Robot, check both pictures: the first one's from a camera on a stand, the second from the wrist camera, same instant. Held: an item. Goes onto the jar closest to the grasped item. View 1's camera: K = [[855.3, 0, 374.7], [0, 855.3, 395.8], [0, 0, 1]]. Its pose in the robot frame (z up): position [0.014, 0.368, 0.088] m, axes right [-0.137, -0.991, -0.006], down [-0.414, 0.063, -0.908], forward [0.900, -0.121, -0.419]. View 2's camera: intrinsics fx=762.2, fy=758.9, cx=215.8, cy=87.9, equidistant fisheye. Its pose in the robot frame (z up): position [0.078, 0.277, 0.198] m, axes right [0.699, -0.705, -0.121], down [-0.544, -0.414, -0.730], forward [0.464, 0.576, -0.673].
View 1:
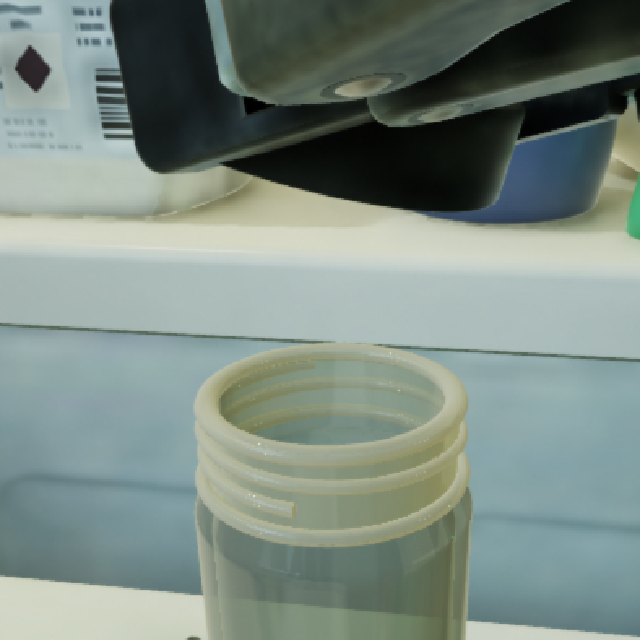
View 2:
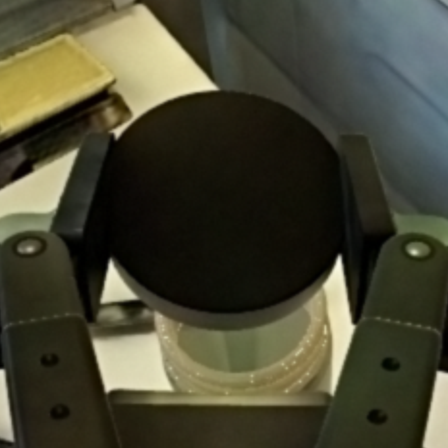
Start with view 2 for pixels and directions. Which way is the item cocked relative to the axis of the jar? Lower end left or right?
Left
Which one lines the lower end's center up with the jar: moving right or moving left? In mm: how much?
0 mm
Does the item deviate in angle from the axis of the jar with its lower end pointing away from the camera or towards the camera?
Away
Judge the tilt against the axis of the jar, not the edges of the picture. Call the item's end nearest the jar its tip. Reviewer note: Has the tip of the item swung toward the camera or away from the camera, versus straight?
The tip has swung 14° away from the camera.
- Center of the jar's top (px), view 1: (331, 387)
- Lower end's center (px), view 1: (325, 151)
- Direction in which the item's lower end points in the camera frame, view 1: [-0.24, 0.87, 0.44]
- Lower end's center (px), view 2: (223, 219)
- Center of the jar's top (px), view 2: (239, 306)
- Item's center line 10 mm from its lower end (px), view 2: (223, 198)
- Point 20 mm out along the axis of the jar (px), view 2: (231, 263)
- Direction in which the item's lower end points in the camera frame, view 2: [0.00, 0.57, 0.82]
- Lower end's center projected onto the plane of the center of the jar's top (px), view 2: (240, 306)
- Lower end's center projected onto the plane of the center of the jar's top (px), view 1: (332, 387)
